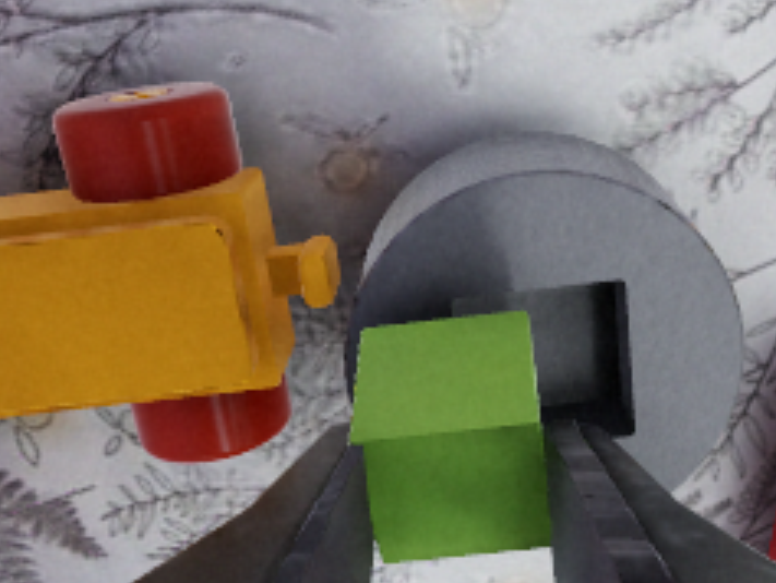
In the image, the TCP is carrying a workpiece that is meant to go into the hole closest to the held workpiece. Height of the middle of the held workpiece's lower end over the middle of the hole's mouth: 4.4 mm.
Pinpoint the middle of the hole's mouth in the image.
(545, 369)

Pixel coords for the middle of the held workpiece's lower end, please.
(455, 380)

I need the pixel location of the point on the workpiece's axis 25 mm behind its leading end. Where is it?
(456, 499)

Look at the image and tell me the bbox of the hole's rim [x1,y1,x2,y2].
[450, 278, 635, 454]

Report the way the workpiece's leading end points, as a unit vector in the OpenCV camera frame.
[-0.04, -0.62, 0.78]

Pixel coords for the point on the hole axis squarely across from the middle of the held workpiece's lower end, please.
(548, 381)

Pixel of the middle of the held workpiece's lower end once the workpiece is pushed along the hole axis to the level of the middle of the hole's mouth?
(455, 369)

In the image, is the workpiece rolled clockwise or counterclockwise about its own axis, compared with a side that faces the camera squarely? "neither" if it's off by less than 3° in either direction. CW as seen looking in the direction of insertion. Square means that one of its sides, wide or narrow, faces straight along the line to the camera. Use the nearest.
Counterclockwise

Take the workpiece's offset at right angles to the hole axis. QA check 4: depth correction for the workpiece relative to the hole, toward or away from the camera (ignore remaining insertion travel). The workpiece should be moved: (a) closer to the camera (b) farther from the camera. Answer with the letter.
b

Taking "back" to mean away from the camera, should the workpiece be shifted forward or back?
back

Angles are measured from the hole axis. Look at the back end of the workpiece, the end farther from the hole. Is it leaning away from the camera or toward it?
Away

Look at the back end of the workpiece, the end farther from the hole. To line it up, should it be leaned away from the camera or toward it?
Toward it

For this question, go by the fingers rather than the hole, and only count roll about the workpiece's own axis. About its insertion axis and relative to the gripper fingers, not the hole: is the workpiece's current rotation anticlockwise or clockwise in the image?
anticlockwise

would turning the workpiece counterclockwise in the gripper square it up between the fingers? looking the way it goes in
no
